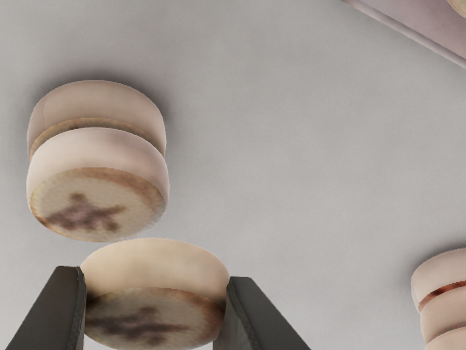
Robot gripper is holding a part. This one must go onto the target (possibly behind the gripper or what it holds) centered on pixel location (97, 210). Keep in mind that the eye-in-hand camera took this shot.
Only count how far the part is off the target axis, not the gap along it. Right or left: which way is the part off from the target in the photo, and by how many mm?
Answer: Right, 10.1 mm
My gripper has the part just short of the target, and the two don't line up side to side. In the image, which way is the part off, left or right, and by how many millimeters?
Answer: Right, 10.1 mm
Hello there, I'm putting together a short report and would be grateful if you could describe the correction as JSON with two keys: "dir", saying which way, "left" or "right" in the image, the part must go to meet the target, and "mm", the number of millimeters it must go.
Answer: {"dir": "left", "mm": 10.1}
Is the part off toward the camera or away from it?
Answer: toward
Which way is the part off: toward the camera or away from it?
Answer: Toward the camera, 4.2 mm.
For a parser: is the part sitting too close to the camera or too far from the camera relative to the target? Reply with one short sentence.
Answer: It is too close to the camera.
